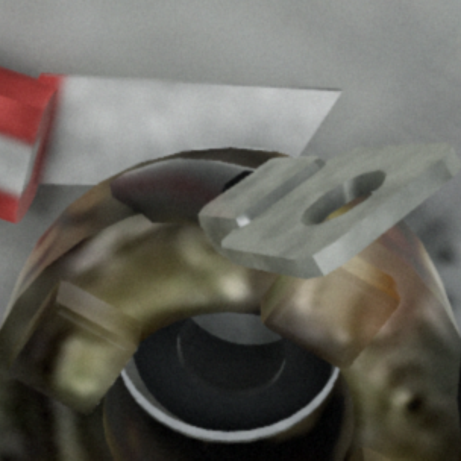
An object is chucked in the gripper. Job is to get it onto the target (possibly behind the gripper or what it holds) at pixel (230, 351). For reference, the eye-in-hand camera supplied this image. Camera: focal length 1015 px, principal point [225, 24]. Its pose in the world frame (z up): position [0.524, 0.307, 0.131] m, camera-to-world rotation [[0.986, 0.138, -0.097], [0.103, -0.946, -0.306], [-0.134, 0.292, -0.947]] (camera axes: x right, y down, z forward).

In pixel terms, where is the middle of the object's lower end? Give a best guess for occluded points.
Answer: [229, 338]
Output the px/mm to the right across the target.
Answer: 7.8
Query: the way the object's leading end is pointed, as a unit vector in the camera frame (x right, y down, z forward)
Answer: [0.01, -0.31, 0.95]
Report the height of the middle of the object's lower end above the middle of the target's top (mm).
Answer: 3.3
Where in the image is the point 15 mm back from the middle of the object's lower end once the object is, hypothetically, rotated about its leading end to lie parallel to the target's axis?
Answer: [211, 418]
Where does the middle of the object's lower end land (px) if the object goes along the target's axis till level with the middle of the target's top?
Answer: [232, 323]
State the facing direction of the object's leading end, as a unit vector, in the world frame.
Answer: [-0.13, 0.00, -0.99]
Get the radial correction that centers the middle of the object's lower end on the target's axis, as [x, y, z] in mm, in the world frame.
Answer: [0.2, -4.2, 0.0]
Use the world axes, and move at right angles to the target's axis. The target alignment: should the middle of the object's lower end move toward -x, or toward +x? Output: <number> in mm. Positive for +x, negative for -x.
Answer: 0.2
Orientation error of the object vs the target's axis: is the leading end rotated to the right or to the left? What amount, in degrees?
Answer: 7° left
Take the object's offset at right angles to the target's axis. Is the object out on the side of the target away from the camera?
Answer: No
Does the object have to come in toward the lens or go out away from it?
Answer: out
